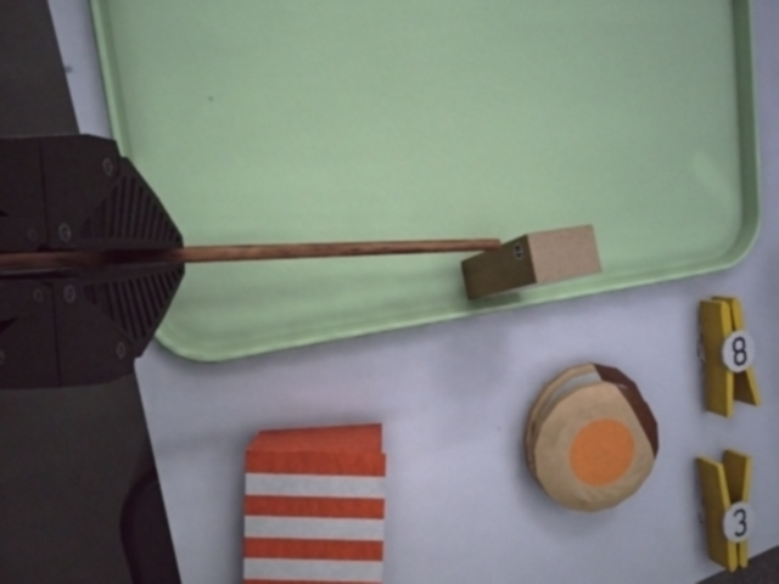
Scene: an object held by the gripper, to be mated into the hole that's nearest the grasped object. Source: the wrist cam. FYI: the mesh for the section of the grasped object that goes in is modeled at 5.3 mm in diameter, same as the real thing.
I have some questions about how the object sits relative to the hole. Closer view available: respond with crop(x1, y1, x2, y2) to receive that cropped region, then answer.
crop(420, 180, 550, 310)
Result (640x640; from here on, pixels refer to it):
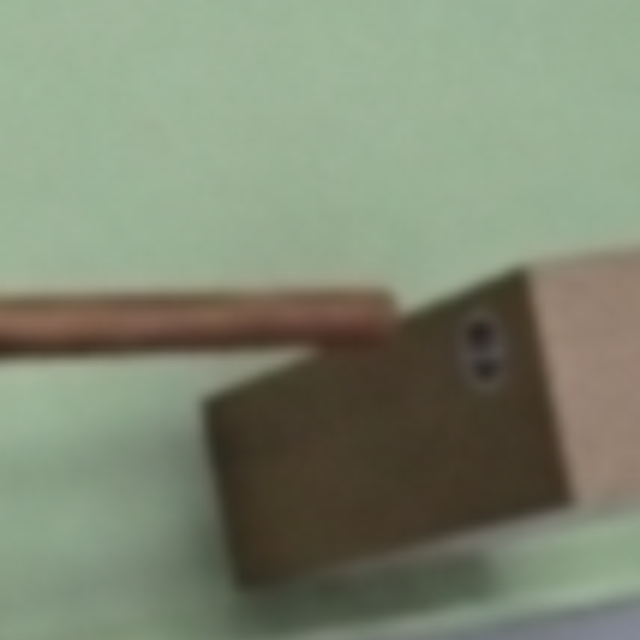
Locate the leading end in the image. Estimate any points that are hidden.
(389, 316)
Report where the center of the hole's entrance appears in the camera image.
(483, 351)
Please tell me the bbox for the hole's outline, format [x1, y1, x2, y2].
[465, 317, 500, 384]
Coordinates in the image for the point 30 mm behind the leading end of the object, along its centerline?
(70, 326)
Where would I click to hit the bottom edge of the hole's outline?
(487, 384)
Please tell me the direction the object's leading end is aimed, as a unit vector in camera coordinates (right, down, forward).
[0.95, -0.06, 0.32]
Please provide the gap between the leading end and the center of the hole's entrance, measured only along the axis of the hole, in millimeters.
14 mm
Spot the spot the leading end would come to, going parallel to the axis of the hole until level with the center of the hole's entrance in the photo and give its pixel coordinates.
(526, 296)
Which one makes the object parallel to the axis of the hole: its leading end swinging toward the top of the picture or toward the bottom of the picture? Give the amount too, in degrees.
Up, 5.7 deg
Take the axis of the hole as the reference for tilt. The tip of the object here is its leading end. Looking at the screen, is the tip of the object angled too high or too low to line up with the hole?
Too low
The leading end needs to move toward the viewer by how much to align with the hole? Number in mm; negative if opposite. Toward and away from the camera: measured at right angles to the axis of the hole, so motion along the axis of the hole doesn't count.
-9
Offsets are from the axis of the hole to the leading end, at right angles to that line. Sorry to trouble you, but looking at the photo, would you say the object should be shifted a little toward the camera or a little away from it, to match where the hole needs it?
away
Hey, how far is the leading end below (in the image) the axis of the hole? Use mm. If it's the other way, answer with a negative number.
-4
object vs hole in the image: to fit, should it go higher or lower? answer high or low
low
